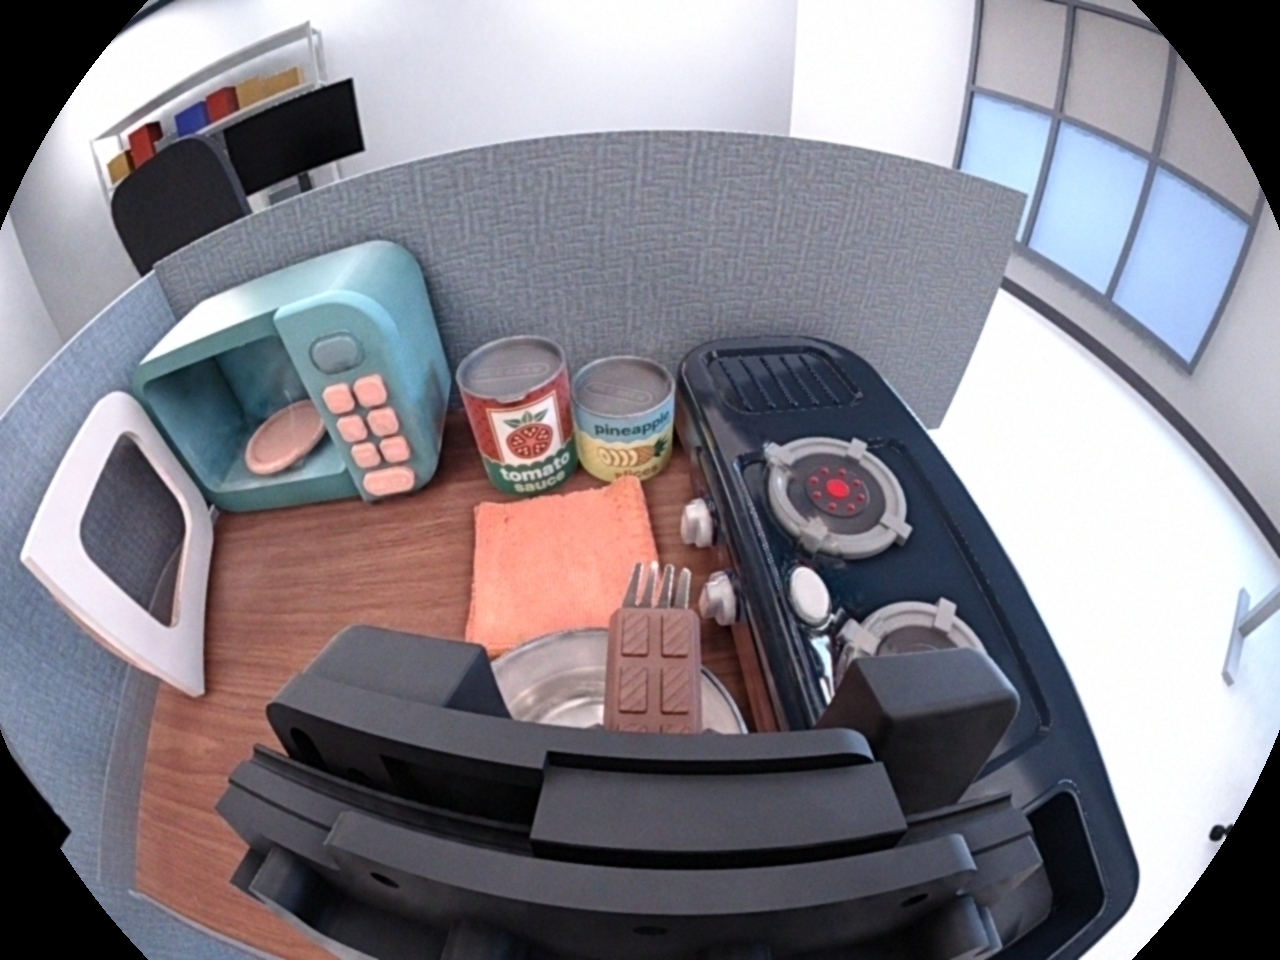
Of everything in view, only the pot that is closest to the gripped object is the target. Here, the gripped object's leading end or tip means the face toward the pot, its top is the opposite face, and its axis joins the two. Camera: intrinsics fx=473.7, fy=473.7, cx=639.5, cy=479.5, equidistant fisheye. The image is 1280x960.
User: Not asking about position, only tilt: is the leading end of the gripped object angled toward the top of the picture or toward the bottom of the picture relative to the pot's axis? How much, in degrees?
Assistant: 0 degrees

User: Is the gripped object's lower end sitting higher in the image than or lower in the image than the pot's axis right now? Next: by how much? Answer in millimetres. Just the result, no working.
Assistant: 23.4 mm higher

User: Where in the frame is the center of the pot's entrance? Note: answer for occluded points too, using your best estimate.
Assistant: (590, 766)

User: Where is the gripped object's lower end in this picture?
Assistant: (653, 699)

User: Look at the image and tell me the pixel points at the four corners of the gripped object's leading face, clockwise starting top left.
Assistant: (609, 615), (698, 617), (703, 790), (599, 788)

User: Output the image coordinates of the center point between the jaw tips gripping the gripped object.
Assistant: (649, 736)

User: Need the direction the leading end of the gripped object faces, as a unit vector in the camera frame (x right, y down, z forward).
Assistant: [-0.01, 0.67, 0.74]

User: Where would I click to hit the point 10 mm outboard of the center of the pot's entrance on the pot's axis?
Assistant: (587, 762)

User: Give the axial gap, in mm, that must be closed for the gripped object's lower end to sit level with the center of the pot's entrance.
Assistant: Unclear when looking along the axis: probably 0 to 16 mm. A look from the side would settle it.

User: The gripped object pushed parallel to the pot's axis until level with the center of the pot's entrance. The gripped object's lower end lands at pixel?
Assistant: (652, 708)

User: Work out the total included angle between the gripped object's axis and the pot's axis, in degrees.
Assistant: 1
